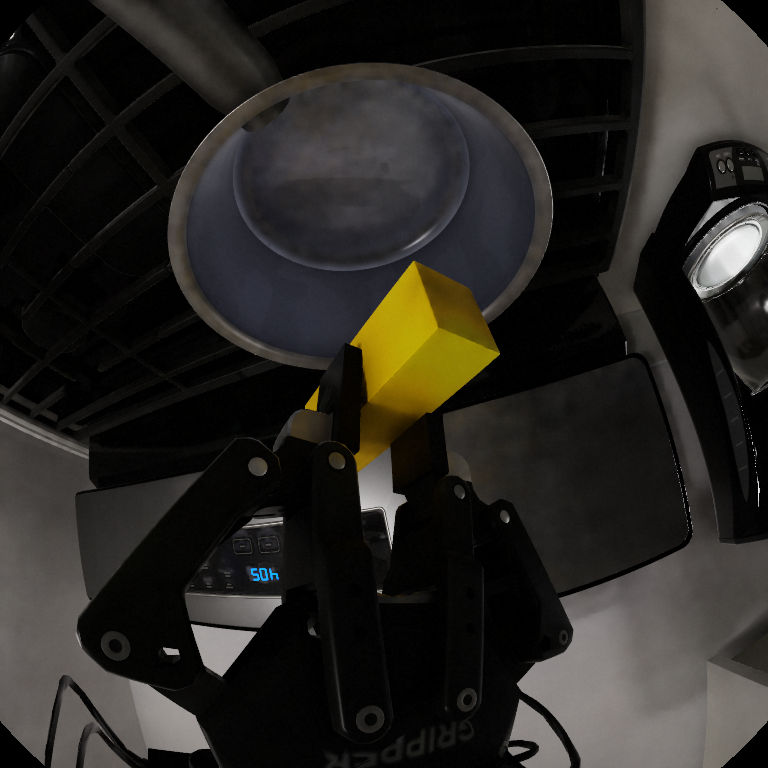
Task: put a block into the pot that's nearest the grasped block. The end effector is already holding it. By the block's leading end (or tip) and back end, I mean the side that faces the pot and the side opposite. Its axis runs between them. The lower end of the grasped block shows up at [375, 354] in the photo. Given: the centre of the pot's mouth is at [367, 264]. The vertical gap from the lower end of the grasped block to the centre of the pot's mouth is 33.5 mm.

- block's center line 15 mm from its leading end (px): [380, 387]
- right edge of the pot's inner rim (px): [539, 245]
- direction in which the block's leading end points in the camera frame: [-0.14, -0.80, 0.58]
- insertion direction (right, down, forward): [-0.15, -0.87, 0.48]
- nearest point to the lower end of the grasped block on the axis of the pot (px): [379, 330]
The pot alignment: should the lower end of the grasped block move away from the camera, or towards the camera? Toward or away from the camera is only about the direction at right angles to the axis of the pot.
towards
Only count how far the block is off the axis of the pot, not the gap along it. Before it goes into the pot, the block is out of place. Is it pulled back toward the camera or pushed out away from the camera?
Pushed out
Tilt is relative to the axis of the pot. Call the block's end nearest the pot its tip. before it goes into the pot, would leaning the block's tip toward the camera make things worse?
no
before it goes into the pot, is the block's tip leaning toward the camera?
no
